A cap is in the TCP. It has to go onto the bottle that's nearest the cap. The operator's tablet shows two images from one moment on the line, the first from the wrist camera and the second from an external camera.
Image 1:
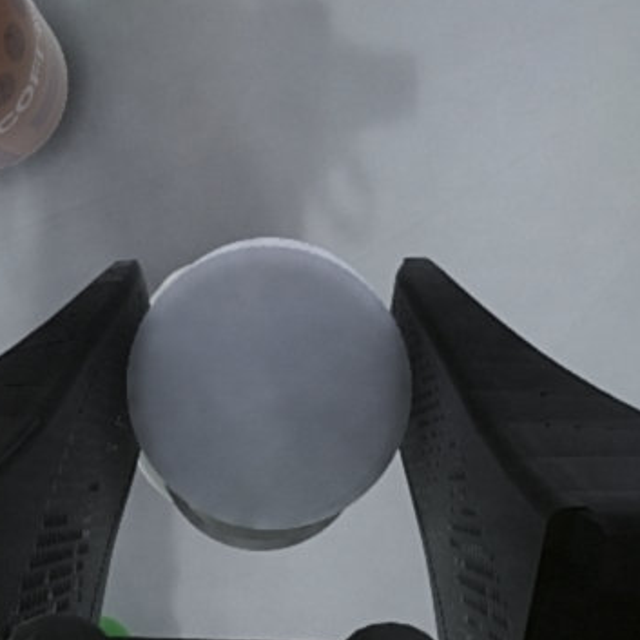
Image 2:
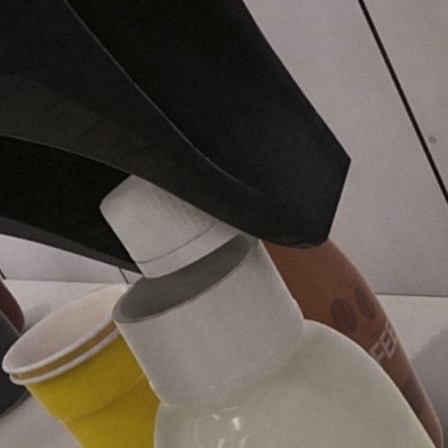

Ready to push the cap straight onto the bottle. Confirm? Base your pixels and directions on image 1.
Not yet. Tilt the cap's tail end 6° right and 3° up in the image, pivoting on its leading end. Shift the cap 14 mm down in the image. Then guide it straight on.
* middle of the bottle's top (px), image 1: (262,446)
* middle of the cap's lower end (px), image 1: (269,363)
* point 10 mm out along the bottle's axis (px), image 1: (268,464)
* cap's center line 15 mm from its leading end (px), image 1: (267,386)
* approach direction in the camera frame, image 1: [-0.05, 0.01, 1.00]
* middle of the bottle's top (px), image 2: (184,274)
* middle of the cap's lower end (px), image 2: (221,221)
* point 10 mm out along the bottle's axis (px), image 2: (160,232)
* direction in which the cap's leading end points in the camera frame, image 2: [0.57, 0.81, 0.16]
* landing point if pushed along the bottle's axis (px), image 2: (230,237)
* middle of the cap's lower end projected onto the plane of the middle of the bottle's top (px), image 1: (267,359)
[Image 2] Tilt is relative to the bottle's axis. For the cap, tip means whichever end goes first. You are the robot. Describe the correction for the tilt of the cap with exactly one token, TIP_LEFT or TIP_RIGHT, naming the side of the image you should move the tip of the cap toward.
TIP_LEFT
